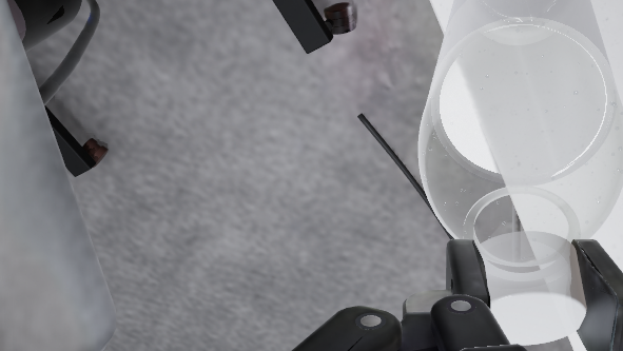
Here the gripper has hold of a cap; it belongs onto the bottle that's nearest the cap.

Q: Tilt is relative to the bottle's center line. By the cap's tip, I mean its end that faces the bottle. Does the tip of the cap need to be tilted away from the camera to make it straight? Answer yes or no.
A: yes

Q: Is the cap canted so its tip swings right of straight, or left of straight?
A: Left

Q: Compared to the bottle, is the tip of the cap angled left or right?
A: Left.
